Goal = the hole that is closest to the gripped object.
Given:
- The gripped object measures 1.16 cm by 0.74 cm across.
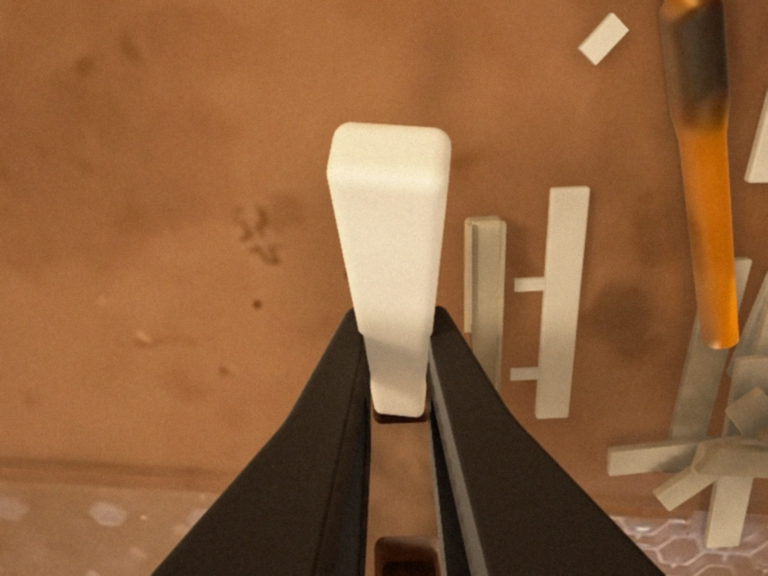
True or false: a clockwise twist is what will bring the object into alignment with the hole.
False
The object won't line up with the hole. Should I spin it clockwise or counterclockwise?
Spin it 8° counterclockwise.
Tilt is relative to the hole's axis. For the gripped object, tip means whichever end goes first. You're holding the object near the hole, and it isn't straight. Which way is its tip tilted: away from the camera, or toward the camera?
away
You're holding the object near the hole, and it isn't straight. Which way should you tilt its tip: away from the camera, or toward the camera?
toward
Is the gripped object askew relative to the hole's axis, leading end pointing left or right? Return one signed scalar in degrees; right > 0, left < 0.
0
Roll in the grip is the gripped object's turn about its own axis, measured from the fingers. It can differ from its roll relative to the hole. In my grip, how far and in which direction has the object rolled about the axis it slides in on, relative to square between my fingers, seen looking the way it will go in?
7° clockwise
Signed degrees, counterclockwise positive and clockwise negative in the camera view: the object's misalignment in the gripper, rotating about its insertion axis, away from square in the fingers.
-7°
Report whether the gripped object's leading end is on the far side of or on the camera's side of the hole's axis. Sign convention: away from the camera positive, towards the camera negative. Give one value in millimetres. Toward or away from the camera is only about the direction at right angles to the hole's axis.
0
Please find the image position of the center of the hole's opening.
(401, 403)
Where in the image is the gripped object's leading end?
(399, 401)
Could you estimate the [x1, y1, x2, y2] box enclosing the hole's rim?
[372, 384, 432, 424]
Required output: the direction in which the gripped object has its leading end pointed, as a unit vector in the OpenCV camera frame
[0.04, 0.43, 0.90]
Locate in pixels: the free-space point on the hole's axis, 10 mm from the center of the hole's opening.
(400, 386)
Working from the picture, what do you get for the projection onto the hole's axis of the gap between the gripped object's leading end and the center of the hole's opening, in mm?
1 mm
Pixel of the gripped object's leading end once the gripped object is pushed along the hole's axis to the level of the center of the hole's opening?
(400, 402)
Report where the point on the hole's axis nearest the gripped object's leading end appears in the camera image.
(401, 402)
